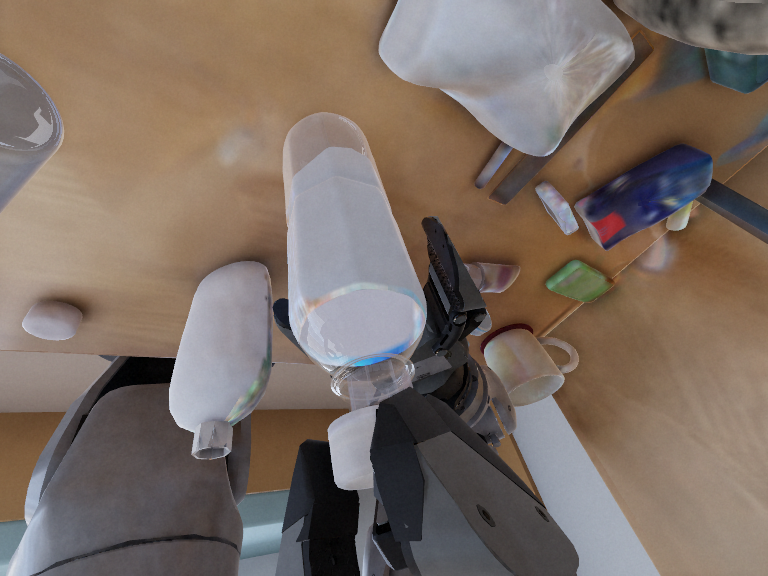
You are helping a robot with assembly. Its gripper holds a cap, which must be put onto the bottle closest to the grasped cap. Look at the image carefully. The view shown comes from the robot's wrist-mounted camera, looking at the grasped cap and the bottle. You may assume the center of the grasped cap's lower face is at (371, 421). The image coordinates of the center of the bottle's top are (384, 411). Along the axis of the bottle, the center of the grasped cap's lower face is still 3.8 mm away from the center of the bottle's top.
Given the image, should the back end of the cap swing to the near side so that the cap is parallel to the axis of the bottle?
Yes
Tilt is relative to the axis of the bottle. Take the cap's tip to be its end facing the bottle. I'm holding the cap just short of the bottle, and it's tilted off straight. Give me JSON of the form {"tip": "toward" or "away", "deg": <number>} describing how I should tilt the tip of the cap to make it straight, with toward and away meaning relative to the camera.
{"tip": "away", "deg": 3.8}
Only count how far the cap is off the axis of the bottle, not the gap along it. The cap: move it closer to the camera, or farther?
Farther
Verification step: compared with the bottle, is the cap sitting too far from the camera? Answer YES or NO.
NO
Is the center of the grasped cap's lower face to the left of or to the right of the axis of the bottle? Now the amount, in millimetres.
Left, 5.0 mm
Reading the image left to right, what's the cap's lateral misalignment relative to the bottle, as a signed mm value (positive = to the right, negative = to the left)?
-5.0 mm
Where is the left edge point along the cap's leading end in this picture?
(328, 431)
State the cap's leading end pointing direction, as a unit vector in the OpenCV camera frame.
[-0.21, -0.76, 0.61]
